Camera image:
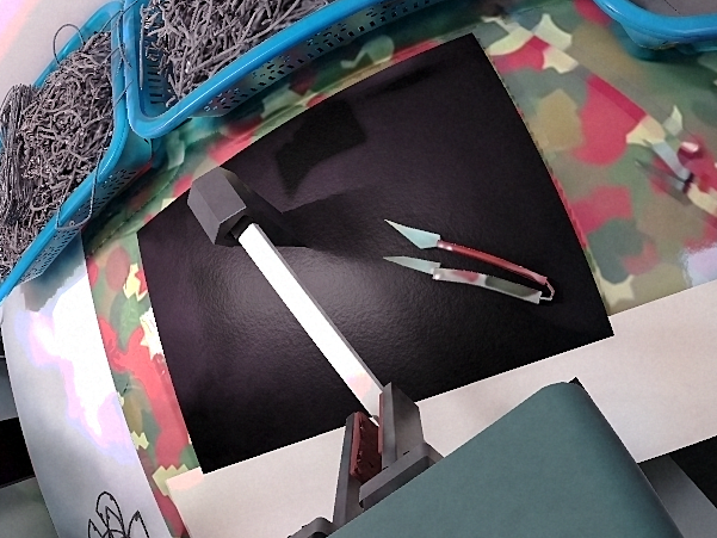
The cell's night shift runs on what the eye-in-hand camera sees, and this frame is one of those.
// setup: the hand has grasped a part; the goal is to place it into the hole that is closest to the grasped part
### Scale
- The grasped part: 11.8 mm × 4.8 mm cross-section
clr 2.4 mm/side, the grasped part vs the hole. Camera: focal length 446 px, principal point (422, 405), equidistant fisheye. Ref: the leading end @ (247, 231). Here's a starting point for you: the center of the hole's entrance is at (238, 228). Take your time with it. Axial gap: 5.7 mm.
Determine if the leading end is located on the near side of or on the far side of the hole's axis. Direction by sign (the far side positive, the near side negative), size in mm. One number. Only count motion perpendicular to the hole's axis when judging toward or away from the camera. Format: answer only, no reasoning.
-2

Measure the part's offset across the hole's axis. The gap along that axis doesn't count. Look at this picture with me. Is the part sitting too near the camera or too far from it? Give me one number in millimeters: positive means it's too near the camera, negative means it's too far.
+2 mm

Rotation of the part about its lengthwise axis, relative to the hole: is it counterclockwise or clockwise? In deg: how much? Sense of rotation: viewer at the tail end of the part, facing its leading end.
counterclockwise, 3.0°

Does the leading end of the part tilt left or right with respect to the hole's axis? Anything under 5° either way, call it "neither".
neither

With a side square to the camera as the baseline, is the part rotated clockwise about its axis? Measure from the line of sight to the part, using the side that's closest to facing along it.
no

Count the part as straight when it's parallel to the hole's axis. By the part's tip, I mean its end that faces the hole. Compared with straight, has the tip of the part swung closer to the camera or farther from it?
closer
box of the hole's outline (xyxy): [222, 214, 254, 241]
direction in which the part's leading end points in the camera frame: [-0.62, -0.79, -0.04]
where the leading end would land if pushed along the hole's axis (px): (241, 223)
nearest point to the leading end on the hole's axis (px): (244, 235)
